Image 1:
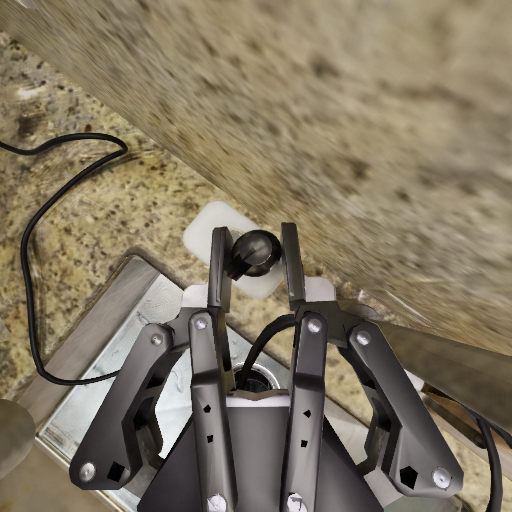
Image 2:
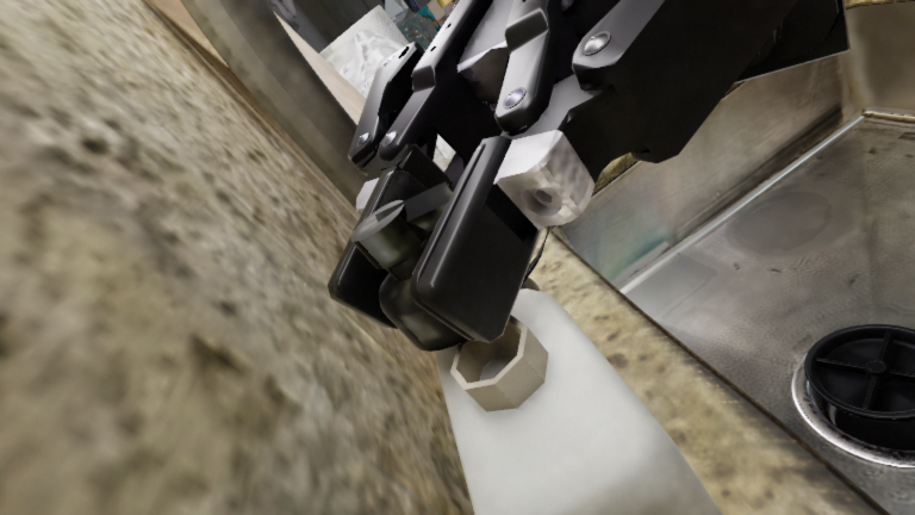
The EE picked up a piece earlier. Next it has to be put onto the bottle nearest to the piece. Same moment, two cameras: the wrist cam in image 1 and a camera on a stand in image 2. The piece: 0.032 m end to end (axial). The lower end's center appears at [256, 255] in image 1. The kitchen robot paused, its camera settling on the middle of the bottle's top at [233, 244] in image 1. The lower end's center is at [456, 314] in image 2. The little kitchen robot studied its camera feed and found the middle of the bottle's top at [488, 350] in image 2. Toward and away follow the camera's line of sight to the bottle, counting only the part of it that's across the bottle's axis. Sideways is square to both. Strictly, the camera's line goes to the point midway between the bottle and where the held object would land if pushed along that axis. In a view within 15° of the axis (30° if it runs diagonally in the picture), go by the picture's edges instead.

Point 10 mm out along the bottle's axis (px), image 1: [231, 241]
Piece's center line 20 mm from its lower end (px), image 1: [256, 251]
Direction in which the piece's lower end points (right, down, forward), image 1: [0.02, 0.09, 1.00]
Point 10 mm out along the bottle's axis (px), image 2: [461, 320]
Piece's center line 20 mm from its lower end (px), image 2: [406, 255]
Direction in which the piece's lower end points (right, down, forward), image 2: [0.56, 0.71, 0.43]
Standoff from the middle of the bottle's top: 3 mm
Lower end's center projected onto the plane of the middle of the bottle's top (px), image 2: [463, 322]
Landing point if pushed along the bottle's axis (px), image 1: [256, 255]
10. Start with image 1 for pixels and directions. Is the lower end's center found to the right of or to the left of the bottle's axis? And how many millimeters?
13 mm right
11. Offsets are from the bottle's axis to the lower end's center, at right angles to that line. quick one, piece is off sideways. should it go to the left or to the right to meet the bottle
to the left
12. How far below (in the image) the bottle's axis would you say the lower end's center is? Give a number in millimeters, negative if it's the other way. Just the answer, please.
+7
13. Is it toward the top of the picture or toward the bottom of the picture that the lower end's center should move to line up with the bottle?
Up
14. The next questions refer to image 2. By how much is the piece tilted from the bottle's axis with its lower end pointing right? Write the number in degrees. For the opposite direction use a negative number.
-1
